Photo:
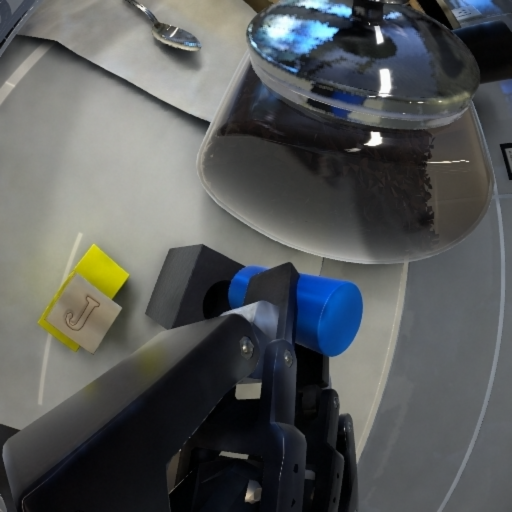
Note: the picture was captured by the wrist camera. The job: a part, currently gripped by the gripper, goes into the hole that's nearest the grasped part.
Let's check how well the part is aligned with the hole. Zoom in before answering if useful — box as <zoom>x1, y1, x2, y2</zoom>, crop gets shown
<zoom>110, 170, 370, 430</zoom>
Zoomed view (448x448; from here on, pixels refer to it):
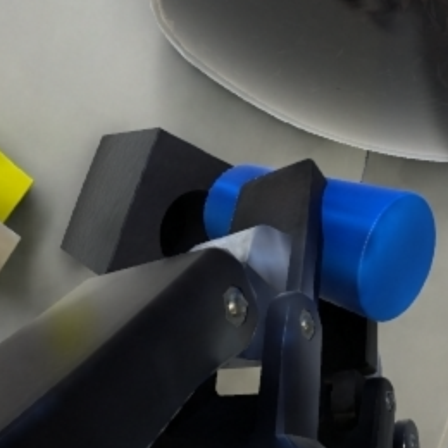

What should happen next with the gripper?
Swing the part's tail end 6 degrees up in the image, pivoting on its leading end. Shift the part 10.4 mm down in the image and 0.7 mm towards the camera. Then slide it straight in.

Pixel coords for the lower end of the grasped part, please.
x=243, y=210

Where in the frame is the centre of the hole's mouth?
x=198, y=233

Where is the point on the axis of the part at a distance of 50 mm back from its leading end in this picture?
x=368, y=249

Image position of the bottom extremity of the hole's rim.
x=190, y=276

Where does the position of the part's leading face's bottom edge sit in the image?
x=231, y=255

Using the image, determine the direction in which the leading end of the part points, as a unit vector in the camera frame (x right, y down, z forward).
[-0.59, -0.07, 0.81]

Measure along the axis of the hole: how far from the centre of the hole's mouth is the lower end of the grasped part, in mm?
21.2 mm

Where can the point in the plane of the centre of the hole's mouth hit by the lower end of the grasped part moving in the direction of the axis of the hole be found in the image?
x=206, y=205
